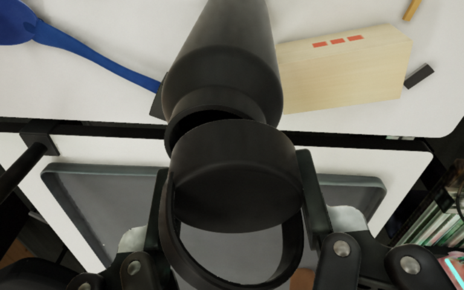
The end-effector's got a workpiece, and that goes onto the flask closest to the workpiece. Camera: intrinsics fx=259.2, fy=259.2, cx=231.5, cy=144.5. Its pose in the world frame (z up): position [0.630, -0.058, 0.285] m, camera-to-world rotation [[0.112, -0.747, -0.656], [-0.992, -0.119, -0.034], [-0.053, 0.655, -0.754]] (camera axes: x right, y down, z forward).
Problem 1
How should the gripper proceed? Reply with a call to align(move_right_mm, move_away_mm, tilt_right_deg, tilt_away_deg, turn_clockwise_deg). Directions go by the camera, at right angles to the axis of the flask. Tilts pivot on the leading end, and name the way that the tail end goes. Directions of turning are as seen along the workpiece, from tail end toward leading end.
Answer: align(-9.8, -1.8, -4, -8, 0)
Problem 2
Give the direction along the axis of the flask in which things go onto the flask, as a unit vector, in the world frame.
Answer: [0.00, 0.00, -1.00]
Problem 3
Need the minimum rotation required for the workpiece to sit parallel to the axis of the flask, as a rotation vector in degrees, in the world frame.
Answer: [-4, 8, 0]
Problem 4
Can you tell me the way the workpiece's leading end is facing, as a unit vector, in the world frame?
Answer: [0.13, 0.08, -0.99]
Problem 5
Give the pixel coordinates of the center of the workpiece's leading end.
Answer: (234, 163)
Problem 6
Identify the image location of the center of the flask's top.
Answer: (215, 148)
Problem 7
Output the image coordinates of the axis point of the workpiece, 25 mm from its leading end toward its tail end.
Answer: (235, 210)
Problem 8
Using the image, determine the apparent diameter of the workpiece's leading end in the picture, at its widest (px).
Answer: 125
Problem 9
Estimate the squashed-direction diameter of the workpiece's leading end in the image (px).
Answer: 76
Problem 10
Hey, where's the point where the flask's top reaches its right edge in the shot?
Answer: (267, 154)
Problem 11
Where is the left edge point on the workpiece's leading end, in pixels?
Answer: (171, 160)
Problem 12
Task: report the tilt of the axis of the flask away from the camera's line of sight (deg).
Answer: 42.3
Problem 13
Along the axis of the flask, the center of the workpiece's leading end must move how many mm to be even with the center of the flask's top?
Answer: 7 mm
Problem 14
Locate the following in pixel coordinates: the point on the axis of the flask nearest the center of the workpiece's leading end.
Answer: (214, 158)
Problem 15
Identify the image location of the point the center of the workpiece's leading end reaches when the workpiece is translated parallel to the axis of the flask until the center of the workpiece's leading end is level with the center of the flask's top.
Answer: (234, 153)
